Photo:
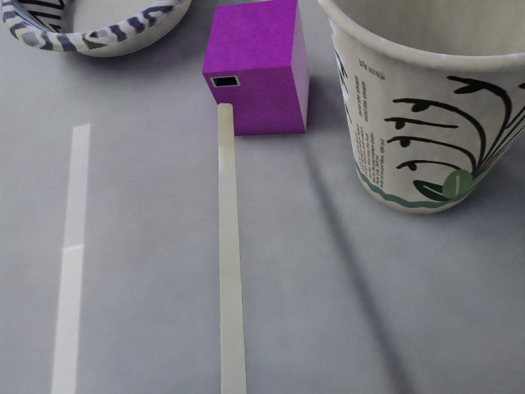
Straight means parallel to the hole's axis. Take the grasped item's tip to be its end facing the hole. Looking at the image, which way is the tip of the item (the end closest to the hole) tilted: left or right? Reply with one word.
left
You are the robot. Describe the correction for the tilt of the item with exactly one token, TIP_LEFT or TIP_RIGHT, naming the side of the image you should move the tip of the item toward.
TIP_RIGHT
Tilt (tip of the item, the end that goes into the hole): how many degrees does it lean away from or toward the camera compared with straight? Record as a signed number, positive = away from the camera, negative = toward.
18°
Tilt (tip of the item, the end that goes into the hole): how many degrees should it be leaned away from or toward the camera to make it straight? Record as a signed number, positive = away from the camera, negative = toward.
-18°
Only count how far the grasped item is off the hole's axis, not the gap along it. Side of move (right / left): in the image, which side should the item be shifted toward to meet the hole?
Left
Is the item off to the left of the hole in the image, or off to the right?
It's off to the right.
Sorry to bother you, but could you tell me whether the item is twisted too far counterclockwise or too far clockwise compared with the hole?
Clockwise
